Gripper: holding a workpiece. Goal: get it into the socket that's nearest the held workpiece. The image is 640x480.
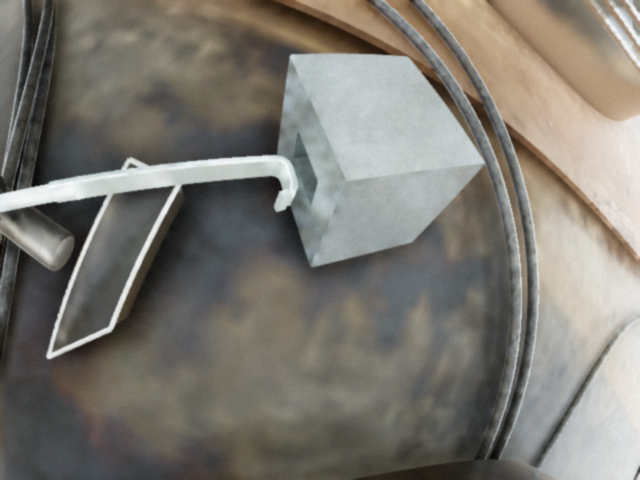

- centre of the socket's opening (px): (304, 167)
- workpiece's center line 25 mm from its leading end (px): (208, 189)
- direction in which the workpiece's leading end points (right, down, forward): [0.90, -0.14, 0.41]
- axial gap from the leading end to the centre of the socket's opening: 2.7 mm
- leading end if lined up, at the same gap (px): (295, 169)
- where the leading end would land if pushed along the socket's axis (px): (300, 180)
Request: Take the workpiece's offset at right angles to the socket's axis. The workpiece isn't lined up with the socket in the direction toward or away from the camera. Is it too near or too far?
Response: Too far
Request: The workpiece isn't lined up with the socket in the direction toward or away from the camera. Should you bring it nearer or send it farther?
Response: Nearer
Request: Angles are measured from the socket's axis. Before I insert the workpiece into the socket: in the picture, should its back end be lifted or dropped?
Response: Dropped
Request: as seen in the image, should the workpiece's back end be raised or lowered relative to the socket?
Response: it should be lowered.
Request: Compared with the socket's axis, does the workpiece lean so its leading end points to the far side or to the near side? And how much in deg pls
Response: far side, 7°
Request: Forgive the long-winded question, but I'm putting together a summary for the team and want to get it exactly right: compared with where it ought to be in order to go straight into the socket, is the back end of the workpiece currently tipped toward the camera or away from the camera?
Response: Toward
